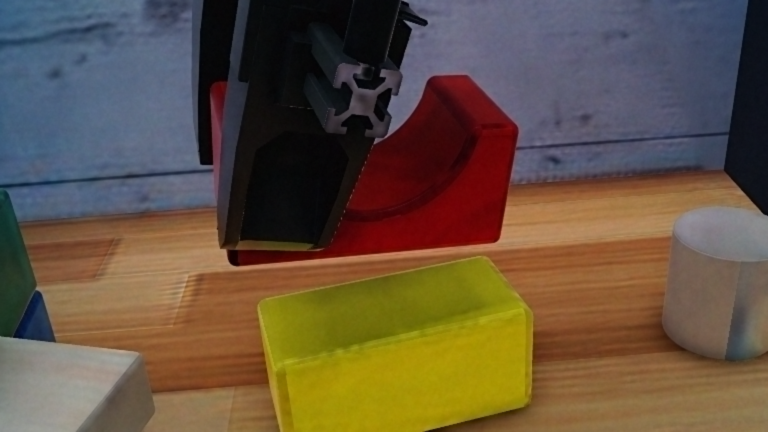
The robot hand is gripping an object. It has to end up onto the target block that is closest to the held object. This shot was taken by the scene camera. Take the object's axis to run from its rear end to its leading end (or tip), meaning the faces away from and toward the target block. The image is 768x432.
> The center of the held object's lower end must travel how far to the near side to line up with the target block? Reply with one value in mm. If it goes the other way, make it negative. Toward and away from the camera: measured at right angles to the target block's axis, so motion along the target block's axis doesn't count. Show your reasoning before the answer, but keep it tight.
Leading end at (354, 221), target block at (391, 303)
Gap along the axis ≈ 20.1 mm
Pushed straight on, it lands at (361, 296)
Its miss has a component of 9.7 px to the far side
Scale that way ≈ 2.35 px/mm
Offset = 9.7 / 2.35 = 4.1 mm
Final answer: 4.1

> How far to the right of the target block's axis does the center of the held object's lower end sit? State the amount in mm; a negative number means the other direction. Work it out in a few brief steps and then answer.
Leading end at (354, 221), target block at (391, 303)
Gap along the axis ≈ 20.1 mm
Pushed straight on, it lands at (361, 296)
Its miss has a component of 29.2 px left
Scale that way ≈ 4.26 px/mm
Offset = 29.2 / 4.26 = 6.9 mm
Final answer: -6.9

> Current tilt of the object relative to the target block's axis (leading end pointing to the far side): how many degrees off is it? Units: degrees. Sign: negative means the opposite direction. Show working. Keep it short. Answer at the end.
Leading end at (354, 221)
10 mm back along its center line: (357, 182)
If it were straight, that would be at (351, 181)
The difference has a component of 1.2 px to the near side
At about 1.92 px/mm, that's 1.2 / 1.92 = 0.6 mm
Its rear end leans asin(0.6 / 10) = 3° that way, so its leading end points to the far side
Final answer: 3

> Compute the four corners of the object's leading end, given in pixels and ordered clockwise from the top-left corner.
(213, 198), (455, 181), (501, 245), (229, 271)

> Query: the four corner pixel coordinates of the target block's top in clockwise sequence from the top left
(255, 297), (487, 251), (535, 310), (273, 367)

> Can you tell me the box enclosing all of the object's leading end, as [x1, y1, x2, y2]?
[213, 181, 501, 271]

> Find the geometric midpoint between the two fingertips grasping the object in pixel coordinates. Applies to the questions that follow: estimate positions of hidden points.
(256, 195)

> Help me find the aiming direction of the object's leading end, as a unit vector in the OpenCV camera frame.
[-0.08, 0.86, 0.51]

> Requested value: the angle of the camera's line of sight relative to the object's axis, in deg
59

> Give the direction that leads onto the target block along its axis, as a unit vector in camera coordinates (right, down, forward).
[0.06, 0.89, 0.46]

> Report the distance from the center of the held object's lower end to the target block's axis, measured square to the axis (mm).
8.0
